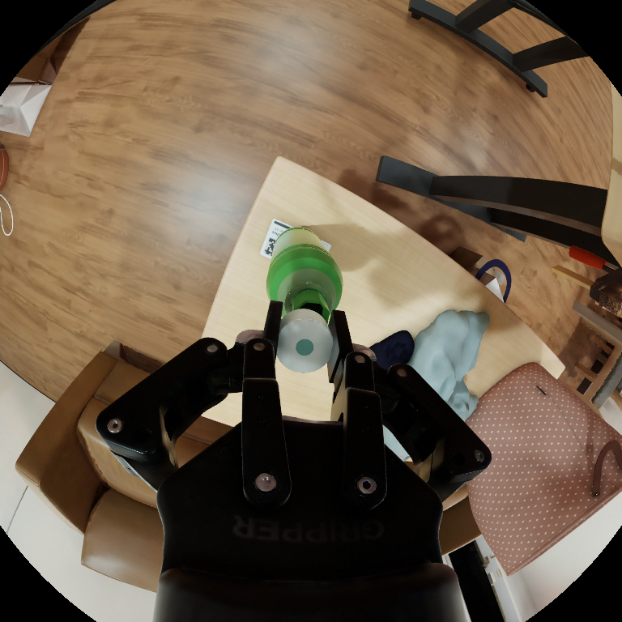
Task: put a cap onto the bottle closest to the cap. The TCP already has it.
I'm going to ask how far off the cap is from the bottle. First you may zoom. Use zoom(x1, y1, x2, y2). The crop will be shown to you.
zoom(260, 290, 360, 390)
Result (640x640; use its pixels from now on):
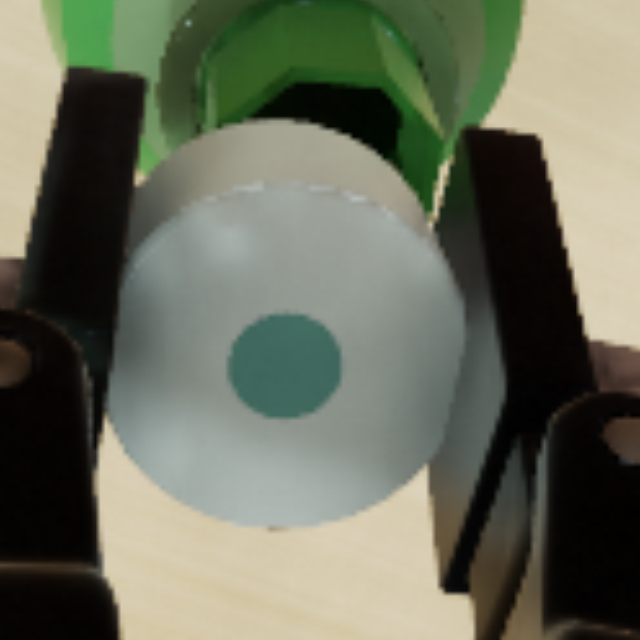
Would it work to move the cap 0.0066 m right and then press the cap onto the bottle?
No. Tilt the cap's tail end 11° away from the camera, pivoting on its leading end. Then make that move, and guide it straight on.
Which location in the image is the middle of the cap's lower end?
(271, 278)
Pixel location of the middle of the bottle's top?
(325, 175)
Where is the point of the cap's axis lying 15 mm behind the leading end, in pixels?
(281, 340)
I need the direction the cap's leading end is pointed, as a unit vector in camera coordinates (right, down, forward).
[-0.08, -0.25, 0.96]
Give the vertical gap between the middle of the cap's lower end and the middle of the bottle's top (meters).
0.0187 m
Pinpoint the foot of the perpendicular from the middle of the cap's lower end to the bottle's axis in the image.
(344, 269)
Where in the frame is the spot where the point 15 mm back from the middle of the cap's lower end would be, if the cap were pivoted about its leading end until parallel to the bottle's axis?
(283, 371)
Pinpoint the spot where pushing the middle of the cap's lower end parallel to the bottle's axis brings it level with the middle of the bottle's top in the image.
(260, 183)
